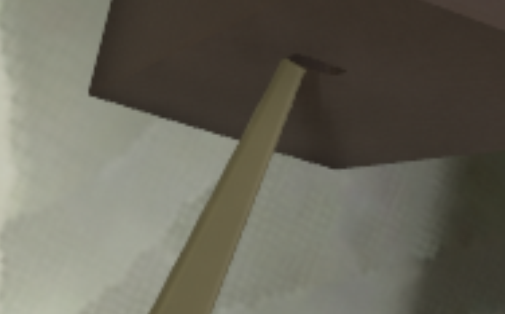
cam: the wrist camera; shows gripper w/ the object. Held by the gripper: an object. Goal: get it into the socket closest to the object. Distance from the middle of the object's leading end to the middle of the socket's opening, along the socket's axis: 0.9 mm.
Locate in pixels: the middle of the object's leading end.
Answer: (293, 64)

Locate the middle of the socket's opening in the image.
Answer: (315, 64)

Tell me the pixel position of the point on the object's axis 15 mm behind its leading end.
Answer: (234, 195)

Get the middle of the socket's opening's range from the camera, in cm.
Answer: 10.9 cm

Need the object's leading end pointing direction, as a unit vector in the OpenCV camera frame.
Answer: [0.41, -0.90, 0.11]

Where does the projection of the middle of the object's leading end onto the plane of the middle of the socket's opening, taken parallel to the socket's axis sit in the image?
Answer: (295, 56)

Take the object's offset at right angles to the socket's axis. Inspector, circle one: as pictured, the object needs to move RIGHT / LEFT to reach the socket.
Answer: Right

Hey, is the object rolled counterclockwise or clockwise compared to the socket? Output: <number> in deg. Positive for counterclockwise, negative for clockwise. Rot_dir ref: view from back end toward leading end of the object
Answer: 5

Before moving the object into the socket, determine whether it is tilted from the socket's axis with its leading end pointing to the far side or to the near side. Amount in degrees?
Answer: 1° to the far side

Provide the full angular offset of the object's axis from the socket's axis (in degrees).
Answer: 11
